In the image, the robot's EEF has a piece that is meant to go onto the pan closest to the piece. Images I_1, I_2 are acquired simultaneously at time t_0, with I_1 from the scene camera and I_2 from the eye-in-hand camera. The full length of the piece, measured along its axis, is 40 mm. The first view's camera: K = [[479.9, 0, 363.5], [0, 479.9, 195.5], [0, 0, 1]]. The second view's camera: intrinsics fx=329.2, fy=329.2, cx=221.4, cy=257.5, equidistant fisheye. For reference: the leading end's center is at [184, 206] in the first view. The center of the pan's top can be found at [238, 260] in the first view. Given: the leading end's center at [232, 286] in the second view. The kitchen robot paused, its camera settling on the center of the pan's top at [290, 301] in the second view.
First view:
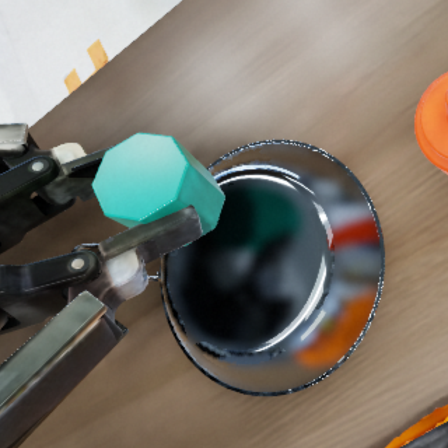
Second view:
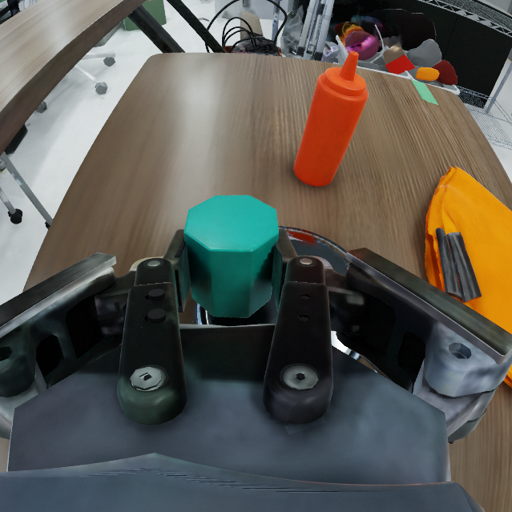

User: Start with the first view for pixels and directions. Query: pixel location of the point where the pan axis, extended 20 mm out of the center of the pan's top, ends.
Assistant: [214, 258]

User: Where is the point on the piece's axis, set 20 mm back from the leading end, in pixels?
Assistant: [164, 192]

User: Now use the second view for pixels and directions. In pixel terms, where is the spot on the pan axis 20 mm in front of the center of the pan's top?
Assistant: [297, 284]

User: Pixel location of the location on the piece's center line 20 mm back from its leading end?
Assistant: [232, 255]

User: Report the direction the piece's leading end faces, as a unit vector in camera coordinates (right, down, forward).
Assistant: [0.02, 0.74, 0.68]

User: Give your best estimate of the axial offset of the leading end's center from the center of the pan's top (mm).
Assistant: 18.7

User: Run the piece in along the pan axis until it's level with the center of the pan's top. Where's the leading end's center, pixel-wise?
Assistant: [231, 302]

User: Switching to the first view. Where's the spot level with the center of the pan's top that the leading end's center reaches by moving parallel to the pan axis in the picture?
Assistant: [209, 212]

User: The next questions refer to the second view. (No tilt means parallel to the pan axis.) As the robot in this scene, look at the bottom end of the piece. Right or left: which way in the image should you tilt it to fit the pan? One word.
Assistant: left

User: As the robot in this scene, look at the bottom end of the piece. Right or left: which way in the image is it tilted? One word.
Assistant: right

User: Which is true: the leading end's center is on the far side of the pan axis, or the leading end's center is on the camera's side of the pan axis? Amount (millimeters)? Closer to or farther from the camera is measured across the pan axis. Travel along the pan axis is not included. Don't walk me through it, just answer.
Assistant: 7.8 mm to the camera's side

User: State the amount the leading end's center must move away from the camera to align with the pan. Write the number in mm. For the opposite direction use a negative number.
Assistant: 7.8

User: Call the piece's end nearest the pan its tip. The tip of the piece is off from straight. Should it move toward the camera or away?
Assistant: away

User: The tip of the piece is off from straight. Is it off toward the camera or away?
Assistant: toward
